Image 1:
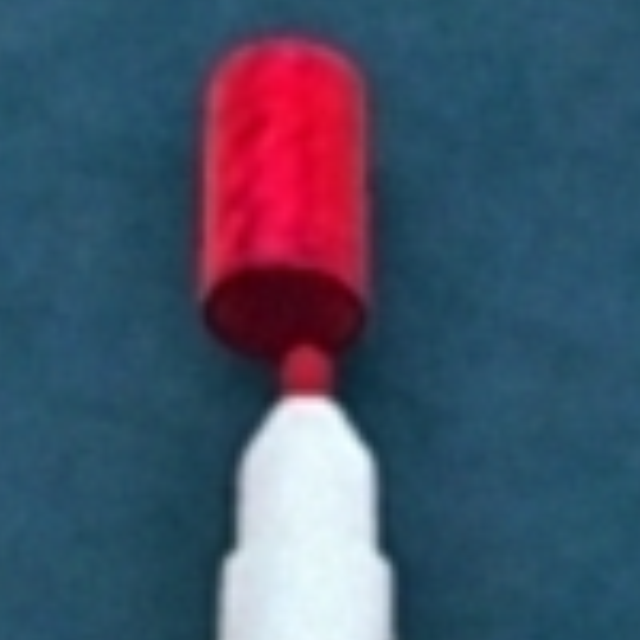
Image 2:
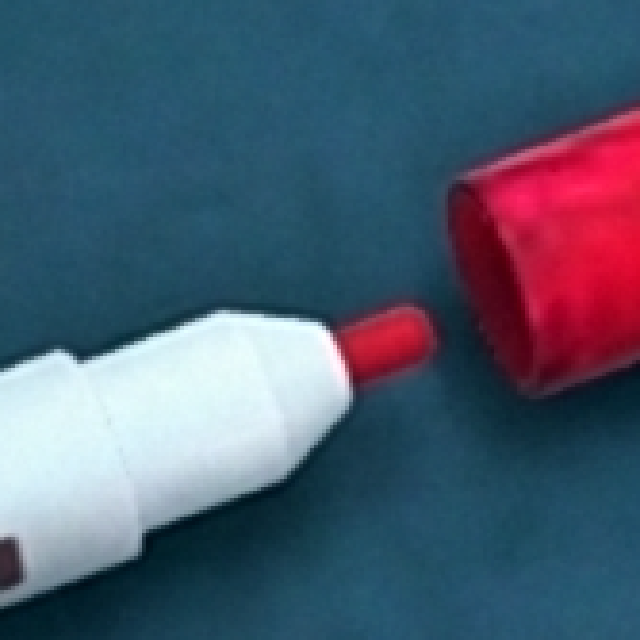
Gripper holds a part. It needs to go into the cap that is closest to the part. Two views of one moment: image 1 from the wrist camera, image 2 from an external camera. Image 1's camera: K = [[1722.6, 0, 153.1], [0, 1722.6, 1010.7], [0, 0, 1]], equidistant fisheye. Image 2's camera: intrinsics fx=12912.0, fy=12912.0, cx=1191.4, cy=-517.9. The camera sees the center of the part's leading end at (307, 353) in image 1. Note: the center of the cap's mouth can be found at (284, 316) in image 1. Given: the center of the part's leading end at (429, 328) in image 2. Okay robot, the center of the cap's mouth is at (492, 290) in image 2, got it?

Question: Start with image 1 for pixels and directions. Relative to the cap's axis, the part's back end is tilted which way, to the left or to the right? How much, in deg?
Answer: 0°
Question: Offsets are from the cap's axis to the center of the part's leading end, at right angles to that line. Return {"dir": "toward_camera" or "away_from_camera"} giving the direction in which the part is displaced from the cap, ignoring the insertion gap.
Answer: {"dir": "toward_camera"}
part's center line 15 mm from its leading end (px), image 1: (307, 487)
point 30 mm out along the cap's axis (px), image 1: (279, 588)
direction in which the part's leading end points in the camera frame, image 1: [0.04, -0.96, 0.27]
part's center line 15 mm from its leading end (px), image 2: (223, 406)
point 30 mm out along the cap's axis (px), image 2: (79, 443)
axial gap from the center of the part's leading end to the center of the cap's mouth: 6 mm
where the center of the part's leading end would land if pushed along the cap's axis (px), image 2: (505, 300)
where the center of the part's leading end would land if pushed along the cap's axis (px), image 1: (307, 307)
